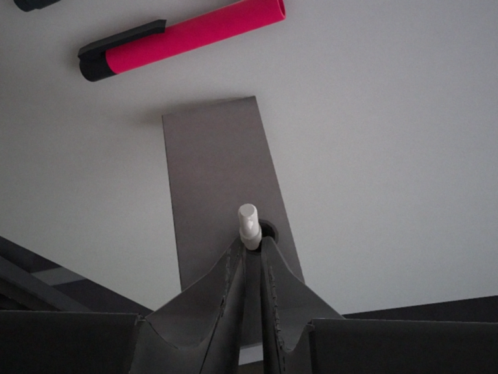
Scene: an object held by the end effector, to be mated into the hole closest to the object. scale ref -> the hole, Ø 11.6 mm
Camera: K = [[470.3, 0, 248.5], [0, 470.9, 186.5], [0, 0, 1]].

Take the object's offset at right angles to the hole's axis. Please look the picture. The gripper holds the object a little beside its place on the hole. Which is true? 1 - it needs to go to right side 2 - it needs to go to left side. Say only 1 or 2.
1
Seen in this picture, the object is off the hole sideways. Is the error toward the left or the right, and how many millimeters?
Toward the left, 3 mm
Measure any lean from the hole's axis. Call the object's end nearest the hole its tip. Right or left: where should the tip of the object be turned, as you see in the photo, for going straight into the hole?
right
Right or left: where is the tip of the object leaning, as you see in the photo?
left
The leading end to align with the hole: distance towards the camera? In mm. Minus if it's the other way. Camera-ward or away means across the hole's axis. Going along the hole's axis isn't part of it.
-8
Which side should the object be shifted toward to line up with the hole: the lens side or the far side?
the far side
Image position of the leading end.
(252, 243)
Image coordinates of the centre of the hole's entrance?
(258, 236)
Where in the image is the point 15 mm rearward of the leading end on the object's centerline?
(249, 221)
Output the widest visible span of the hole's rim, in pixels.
34
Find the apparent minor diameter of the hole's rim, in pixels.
30
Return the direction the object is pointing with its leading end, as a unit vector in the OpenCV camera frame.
[0.07, 0.52, 0.85]
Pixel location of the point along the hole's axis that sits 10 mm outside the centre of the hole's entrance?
(256, 223)
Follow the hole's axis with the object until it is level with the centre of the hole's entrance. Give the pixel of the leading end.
(255, 260)
